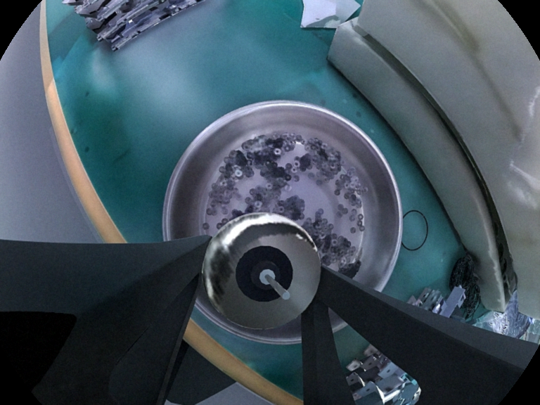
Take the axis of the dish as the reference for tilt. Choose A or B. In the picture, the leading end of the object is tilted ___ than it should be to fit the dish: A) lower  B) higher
A
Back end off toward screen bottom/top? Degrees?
Toward screen top, 5°
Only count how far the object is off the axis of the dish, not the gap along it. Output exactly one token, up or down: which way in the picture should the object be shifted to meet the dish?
up
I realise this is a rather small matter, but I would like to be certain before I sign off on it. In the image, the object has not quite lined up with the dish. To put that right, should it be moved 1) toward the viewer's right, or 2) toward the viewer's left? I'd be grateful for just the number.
1
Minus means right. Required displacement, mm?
-19.7 mm
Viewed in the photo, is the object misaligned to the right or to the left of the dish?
Left
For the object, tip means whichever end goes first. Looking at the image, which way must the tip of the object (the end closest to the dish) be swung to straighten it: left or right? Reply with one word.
right
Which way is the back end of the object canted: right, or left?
It's canted right.
